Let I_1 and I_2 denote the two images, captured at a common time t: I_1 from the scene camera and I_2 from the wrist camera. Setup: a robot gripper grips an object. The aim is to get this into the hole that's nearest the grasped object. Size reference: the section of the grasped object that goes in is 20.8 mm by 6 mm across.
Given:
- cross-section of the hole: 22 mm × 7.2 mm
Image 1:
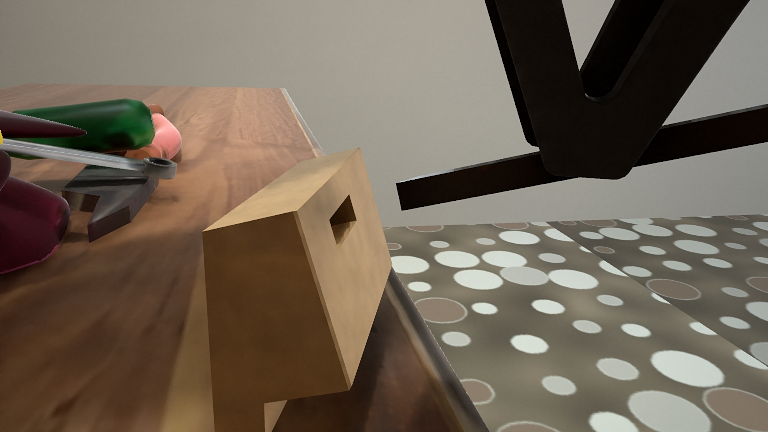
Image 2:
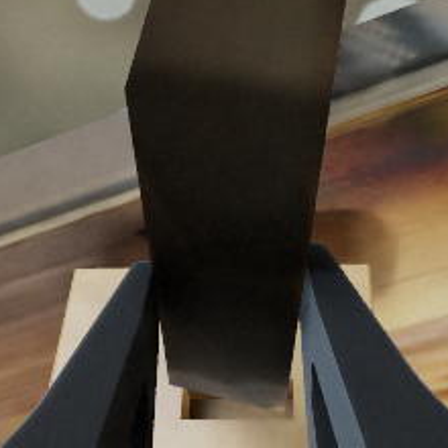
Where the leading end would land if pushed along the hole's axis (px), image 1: (340, 207)
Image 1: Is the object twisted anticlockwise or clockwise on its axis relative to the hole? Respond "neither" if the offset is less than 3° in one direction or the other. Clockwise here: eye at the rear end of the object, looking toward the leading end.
Clockwise
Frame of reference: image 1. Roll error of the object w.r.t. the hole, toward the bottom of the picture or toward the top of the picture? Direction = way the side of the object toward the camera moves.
Up
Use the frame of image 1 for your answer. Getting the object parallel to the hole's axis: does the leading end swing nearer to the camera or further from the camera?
Nearer
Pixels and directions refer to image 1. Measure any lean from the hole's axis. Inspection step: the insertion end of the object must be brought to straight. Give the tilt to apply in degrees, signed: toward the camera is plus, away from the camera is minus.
5°
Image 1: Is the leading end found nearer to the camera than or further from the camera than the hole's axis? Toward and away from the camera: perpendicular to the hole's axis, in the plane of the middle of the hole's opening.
Nearer
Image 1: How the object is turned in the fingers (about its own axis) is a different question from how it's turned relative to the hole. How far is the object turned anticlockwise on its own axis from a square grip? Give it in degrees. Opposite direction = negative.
-13
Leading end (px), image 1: (409, 192)
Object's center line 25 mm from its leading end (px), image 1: (520, 170)
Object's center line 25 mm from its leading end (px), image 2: (230, 316)
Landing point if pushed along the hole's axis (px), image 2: (238, 416)
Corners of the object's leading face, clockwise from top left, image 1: (395, 183), (417, 176), (422, 200), (401, 211)
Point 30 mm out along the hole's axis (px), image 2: (221, 329)
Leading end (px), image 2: (230, 381)
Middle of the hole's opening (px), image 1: (344, 220)
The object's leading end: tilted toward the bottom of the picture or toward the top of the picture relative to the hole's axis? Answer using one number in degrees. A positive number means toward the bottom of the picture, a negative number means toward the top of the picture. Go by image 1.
-1
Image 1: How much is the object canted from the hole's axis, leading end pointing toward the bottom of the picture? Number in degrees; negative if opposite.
-1
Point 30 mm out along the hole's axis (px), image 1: (469, 192)
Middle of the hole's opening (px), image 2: (237, 398)
